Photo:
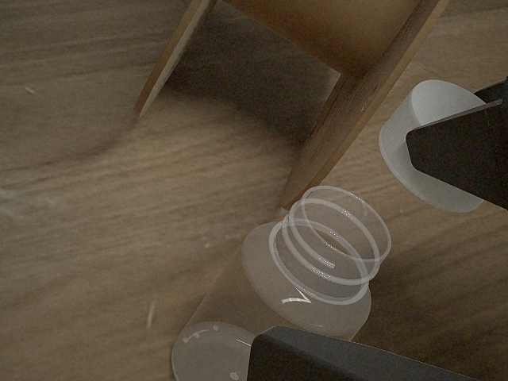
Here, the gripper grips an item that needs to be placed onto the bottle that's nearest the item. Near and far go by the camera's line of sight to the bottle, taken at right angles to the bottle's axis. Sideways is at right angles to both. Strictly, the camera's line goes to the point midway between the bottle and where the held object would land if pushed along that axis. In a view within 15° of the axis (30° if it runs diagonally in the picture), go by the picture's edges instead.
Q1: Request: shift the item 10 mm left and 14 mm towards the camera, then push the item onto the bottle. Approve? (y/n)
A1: No. Tilt the item's rear end 2° left, pivoting on its leading end. Then make that move, and slide it straight on.
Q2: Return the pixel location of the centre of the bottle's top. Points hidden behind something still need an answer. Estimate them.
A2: [347, 222]
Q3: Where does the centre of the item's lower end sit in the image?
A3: [431, 165]
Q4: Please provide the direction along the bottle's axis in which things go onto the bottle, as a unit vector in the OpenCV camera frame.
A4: [-0.46, 0.68, 0.57]
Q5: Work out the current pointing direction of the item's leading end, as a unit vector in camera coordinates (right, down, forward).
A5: [-0.47, 0.65, 0.60]
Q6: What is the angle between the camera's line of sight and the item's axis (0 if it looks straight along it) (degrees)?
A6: 58
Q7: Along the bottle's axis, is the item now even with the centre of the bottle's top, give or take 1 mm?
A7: No
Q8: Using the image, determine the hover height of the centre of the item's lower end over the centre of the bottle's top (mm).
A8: 24
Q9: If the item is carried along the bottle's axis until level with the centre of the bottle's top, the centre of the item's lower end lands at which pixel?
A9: [389, 221]
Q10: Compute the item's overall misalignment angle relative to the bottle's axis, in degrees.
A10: 3
